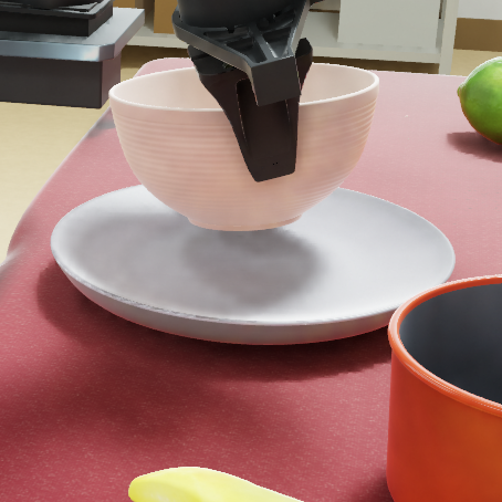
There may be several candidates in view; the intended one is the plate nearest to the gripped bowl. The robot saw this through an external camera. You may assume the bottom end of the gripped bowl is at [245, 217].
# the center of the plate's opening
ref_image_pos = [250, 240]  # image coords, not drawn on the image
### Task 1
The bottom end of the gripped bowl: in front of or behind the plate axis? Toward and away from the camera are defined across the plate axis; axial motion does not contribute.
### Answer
behind
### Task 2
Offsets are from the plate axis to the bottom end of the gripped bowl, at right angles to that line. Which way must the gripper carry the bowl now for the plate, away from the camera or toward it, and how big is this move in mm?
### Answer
Toward the camera, 26.2 mm.
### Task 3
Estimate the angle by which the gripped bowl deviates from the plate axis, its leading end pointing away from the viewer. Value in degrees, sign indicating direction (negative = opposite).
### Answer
-6
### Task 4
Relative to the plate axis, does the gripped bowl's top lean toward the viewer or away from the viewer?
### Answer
away
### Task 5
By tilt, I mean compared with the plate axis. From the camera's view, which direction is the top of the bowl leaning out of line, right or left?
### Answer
Left
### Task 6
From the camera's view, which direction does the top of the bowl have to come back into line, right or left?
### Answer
Right
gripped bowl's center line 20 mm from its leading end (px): [244, 182]
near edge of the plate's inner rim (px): [245, 319]
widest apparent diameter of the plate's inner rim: 392 px
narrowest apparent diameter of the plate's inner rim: 140 px
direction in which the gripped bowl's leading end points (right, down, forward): [0.08, 0.94, 0.34]
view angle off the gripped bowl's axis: 76°
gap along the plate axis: 4.2 mm
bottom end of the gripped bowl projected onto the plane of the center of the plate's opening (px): [245, 224]
